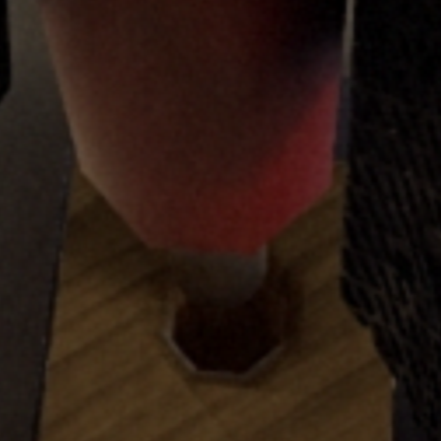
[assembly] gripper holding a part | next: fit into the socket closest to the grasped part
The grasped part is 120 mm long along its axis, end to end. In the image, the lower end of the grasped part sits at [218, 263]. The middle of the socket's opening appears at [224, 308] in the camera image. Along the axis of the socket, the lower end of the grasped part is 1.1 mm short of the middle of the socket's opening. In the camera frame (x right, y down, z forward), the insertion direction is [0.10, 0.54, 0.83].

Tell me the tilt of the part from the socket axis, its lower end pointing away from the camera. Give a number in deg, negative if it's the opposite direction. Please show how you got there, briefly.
If it were straight, the part would be seen about 21° from end-on
It's seen about 14° from end-on
Its top leans 21 - 14 = 7° towards the camera, so its lower end points away from the camera
Final answer: 7

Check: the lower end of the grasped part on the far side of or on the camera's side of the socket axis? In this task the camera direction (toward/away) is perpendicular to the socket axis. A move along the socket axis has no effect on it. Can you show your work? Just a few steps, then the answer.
Lower end at [218, 263], socket at [224, 308]
Gap along the axis ≈ 1.1 mm
Pushed straight in, it lands at [218, 267]
Its miss has a component of 41.6 px away from the camera
Scale that way ≈ 10.85 px/mm
Offset = 41.6 / 10.85 = 3.8 mm
Final answer: far side
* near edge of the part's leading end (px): [221, 311]
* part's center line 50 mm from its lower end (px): [205, 91]
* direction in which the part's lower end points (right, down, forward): [0.10, 0.43, 0.90]
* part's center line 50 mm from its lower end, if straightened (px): [201, 2]
